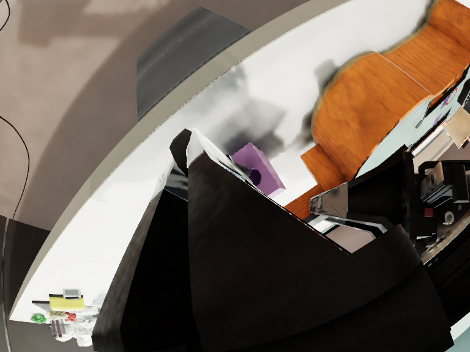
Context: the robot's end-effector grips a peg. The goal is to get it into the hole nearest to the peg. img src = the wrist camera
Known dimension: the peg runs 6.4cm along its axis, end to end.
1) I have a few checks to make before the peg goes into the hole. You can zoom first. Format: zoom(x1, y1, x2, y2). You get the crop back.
zoom(190, 120, 290, 220)
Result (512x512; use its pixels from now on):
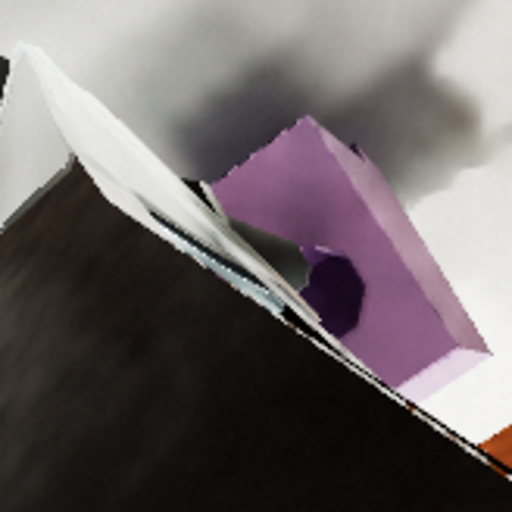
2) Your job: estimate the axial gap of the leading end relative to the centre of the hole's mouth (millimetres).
2 mm
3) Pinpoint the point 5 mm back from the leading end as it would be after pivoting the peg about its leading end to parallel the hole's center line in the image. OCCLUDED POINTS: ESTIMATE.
(280, 269)
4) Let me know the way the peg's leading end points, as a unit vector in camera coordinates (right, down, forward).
[0.45, 0.12, 0.89]
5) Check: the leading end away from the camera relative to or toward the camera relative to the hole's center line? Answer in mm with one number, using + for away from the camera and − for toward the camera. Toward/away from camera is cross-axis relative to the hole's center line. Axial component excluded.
3
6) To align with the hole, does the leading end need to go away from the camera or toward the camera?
toward
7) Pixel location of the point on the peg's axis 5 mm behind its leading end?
(276, 268)
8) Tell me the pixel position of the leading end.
(292, 273)
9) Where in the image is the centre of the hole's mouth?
(314, 296)
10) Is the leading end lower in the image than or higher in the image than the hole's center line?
higher
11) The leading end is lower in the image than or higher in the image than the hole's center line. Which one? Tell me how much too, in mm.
higher, 2 mm
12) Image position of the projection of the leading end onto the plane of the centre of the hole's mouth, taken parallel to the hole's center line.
(297, 275)
